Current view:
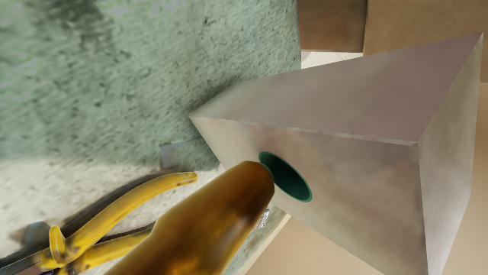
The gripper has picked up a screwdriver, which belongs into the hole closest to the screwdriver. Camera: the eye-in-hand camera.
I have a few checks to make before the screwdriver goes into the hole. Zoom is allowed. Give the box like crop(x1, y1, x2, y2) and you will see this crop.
crop(140, 55, 360, 275)
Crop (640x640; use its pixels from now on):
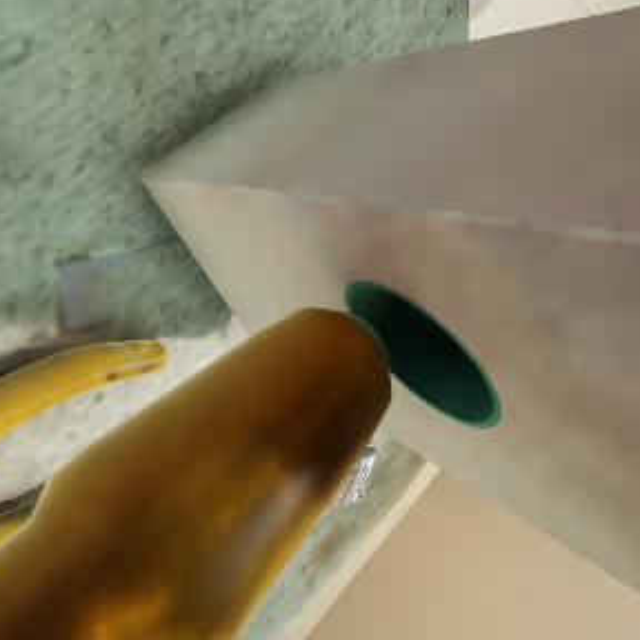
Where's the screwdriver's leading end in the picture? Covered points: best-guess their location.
[359, 340]
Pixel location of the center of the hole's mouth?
[415, 355]
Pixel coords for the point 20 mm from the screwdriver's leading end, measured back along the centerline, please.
[264, 434]
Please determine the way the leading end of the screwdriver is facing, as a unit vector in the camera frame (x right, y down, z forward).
[0.67, -0.50, 0.55]
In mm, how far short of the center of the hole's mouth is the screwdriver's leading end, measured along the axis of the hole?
5 mm
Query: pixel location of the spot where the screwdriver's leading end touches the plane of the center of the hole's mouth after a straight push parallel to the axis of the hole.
[379, 319]
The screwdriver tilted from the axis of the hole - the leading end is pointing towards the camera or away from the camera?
away
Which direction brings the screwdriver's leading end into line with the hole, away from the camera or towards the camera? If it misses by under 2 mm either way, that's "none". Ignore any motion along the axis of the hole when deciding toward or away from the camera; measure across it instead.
none
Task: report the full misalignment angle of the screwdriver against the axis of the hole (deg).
12
